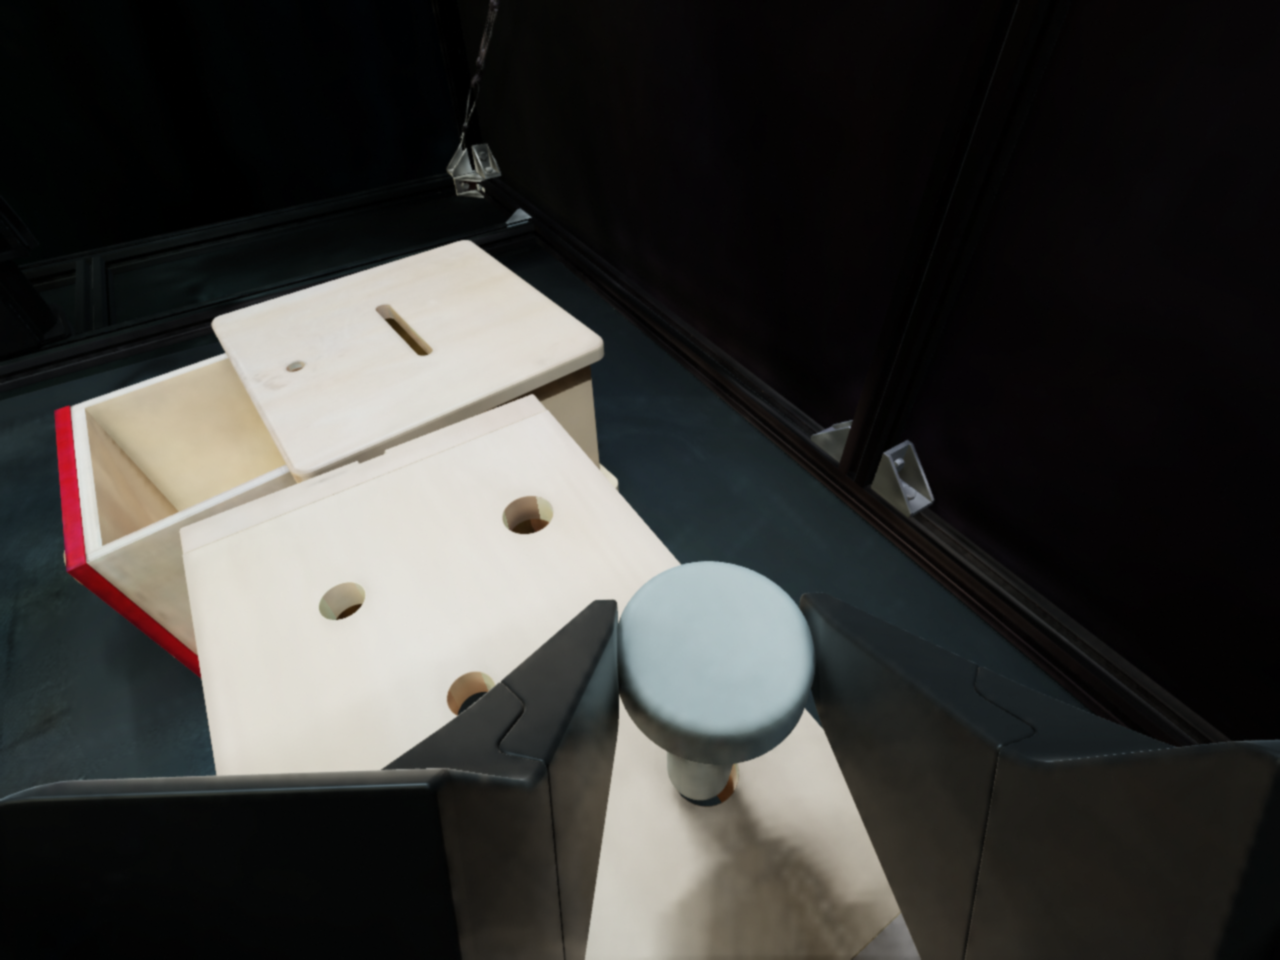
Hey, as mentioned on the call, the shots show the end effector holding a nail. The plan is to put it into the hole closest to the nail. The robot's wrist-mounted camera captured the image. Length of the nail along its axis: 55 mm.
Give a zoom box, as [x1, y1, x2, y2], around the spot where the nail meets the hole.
[620, 650, 840, 870]
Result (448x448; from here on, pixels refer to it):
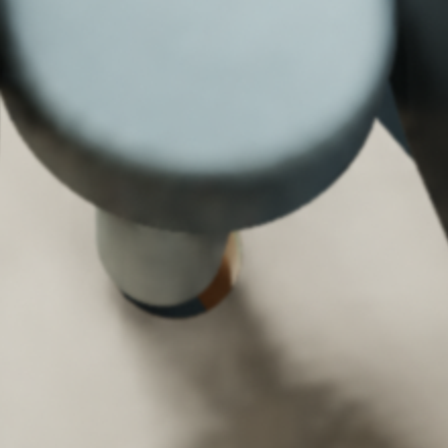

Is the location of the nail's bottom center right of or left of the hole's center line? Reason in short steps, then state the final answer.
Bottom at [159, 239], hole at [171, 243]
Gap along the axis ≈ 5.3 mm
Pushed straight in, it lands at [157, 256]
Its miss has a component of 12.7 px left
Scale that way ≈ 8.93 px/mm
Offset = 12.7 / 8.93 = 1.4 mm
Final answer: Left

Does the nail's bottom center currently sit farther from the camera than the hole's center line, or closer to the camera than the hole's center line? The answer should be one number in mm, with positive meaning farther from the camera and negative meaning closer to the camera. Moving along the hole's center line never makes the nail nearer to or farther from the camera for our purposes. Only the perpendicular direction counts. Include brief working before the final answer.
Bottom at [159, 239], hole at [171, 243]
Gap along the axis ≈ 5.3 mm
Pushed straight in, it lands at [157, 256]
Its miss has a component of 15.9 px closer to the camera
Scale that way ≈ 9.07 px/mm
Offset = 15.9 / 9.07 = 1.8 mm
Final answer: -1.8

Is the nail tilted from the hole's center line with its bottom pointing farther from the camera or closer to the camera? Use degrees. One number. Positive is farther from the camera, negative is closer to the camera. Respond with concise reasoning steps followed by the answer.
If it were straight, the nail would be seen about 20° from end-on
It's seen about 21° from end-on
Its rear end leans 21 - 20 = 1° farther from the camera, so its bottom points closer to the camera
Final answer: -1

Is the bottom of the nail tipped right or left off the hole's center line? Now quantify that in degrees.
0°
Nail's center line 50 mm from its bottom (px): [189, 6]
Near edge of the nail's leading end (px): [148, 306]
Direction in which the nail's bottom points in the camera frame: [0.02, 0.71, 0.70]
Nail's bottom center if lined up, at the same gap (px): [174, 226]
